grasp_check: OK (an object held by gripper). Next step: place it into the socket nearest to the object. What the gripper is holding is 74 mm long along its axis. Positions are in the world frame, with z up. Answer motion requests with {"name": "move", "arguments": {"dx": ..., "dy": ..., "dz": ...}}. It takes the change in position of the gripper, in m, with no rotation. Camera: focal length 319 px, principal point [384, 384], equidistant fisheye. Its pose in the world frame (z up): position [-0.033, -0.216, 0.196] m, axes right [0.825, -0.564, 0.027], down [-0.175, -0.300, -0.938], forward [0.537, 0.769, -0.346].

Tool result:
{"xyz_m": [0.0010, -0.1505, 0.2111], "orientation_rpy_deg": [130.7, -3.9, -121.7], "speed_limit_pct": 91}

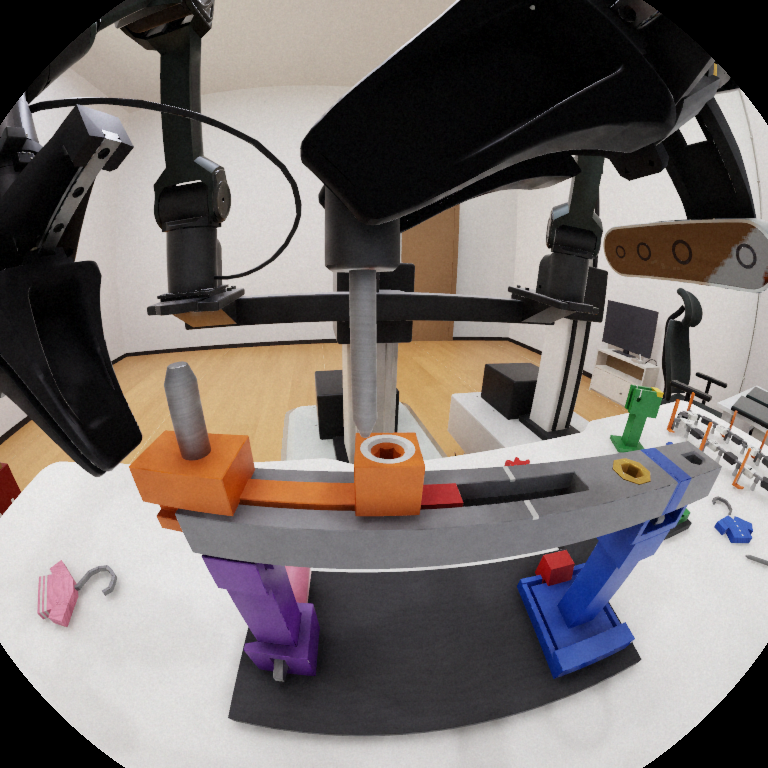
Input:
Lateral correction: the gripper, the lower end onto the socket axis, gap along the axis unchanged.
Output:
{"name": "move", "arguments": {"dx": 0.0077, "dy": 0.0009, "dz": 0.0000}}
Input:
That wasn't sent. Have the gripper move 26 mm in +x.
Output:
{"name": "move", "arguments": {"dx": 0.0260, "dy": 0.0000, "dz": 0.0000}}
